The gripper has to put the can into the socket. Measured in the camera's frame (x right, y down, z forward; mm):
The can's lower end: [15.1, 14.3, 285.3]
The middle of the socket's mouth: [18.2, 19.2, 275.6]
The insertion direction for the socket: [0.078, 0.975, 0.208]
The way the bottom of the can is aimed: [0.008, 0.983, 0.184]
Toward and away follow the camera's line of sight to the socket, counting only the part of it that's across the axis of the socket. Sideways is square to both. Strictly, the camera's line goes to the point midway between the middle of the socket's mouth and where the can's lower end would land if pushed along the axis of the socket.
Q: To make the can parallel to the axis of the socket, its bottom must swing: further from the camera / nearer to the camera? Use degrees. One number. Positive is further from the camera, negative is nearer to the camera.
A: 2

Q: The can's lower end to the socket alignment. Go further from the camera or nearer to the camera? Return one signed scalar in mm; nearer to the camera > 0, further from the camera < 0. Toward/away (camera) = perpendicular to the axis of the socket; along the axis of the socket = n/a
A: 10.4

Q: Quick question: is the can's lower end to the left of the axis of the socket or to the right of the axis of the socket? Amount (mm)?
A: left, 3.3 mm

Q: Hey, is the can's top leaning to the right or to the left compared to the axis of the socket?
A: right
